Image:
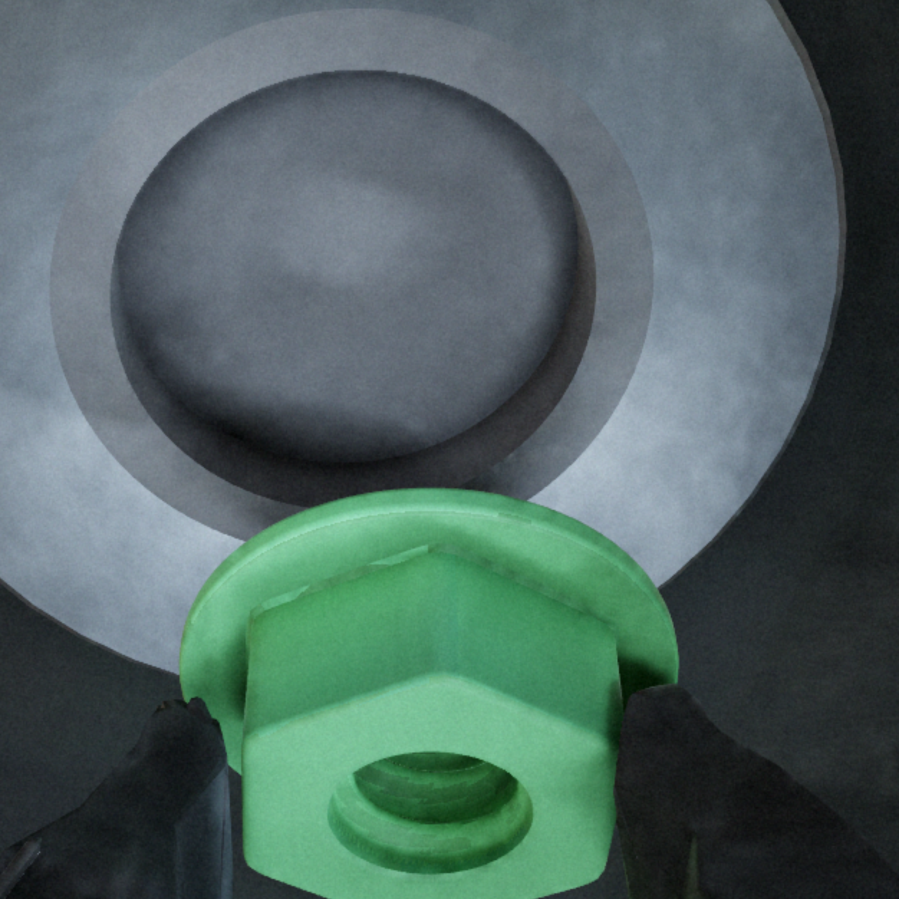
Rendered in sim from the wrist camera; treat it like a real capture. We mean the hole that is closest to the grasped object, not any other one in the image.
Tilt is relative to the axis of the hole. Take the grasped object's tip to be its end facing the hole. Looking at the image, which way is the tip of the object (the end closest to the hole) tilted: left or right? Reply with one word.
right

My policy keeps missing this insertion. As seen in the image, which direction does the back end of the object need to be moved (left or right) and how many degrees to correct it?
Right, 6.4 degrees

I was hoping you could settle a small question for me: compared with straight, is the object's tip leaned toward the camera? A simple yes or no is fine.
Yes

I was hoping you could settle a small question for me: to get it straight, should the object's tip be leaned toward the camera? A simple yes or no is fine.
No

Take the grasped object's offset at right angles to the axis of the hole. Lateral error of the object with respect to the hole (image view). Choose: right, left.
Right

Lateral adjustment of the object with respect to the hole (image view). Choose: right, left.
Left

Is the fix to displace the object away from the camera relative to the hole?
No

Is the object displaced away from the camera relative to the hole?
Yes
